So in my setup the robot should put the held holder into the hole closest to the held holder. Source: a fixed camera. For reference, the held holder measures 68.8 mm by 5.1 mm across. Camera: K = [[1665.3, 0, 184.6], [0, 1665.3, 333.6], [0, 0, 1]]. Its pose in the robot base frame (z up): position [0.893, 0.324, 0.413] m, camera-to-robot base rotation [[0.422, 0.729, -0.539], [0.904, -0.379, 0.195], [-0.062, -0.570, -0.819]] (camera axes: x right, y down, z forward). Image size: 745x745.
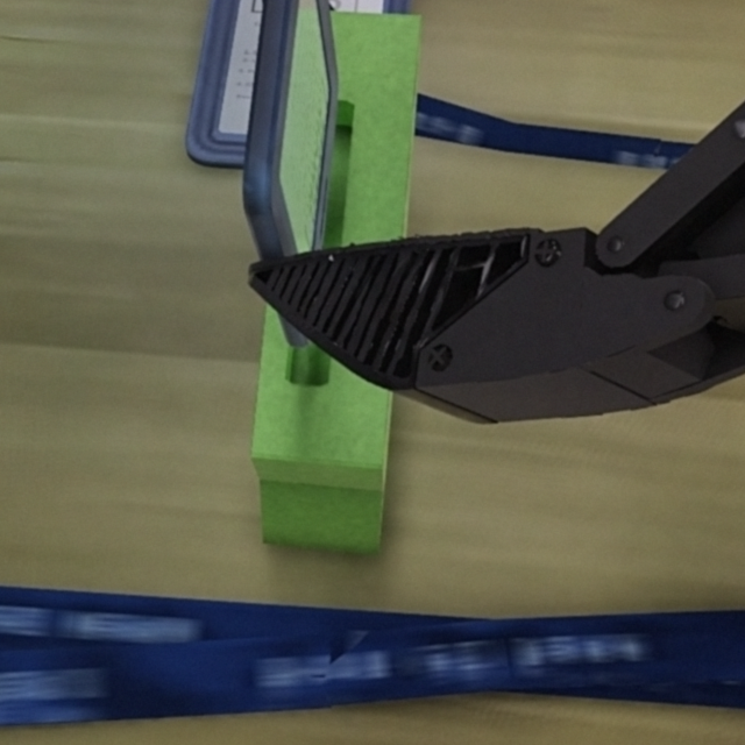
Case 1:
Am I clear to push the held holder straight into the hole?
Yes. It's lined up and straight, so guide it straight in.
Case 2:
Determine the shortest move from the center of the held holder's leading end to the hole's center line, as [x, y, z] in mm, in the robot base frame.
[0.5, 0.5, -0.1]
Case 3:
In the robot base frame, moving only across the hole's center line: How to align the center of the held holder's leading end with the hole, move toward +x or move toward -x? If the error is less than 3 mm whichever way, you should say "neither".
neither
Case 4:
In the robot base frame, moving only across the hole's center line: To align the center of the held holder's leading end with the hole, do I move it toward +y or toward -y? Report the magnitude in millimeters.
0 mm
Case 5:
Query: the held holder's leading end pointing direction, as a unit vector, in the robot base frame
[-0.27, 0.22, -0.94]
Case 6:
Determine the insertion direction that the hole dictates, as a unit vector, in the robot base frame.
[-0.29, 0.19, -0.94]
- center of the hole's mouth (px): [320, 239]
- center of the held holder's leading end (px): [315, 217]
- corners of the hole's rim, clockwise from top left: [313, 98], [355, 100], [328, 387], [284, 383]
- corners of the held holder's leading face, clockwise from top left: [317, 99], [338, 100], [312, 340], [291, 338]
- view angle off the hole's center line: 17.8°
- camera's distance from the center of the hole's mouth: 41.5 cm
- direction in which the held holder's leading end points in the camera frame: [0.14, 0.25, 0.96]
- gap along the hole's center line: 16 mm
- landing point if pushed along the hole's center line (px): [317, 238]
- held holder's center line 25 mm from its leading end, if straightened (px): [311, 181]
